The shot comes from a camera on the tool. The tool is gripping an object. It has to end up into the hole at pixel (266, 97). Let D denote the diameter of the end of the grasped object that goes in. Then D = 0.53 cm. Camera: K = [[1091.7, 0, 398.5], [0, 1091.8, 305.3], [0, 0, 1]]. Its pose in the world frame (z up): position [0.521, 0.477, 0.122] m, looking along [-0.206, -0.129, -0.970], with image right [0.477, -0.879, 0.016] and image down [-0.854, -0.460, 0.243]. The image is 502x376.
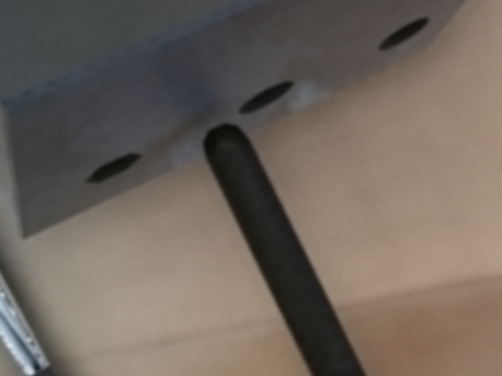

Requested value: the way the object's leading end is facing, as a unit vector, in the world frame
[0.60, 0.80, 0.01]

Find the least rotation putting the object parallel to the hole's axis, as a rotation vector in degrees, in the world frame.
[-11, 8, 6]

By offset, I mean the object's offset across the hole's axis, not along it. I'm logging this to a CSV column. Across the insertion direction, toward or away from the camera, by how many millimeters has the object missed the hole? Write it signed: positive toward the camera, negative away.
6.5

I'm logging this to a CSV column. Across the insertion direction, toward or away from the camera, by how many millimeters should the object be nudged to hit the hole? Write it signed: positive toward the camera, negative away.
-6.5

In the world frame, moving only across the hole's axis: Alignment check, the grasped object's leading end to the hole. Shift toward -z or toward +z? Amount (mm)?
-z, 7.1 mm

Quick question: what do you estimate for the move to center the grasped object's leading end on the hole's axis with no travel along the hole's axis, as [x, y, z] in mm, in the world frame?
[3.3, -3.9, -7.1]

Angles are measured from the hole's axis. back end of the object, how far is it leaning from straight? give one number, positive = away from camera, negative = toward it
+15°

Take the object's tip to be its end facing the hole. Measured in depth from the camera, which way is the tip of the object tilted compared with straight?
Toward the camera
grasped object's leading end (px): (216, 126)
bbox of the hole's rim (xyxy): [238, 81, 293, 114]
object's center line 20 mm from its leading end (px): (304, 303)
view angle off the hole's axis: 77°
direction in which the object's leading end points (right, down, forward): [-0.41, -0.88, -0.24]
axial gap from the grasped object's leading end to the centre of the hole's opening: 1.6 mm
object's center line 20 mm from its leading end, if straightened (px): (316, 301)
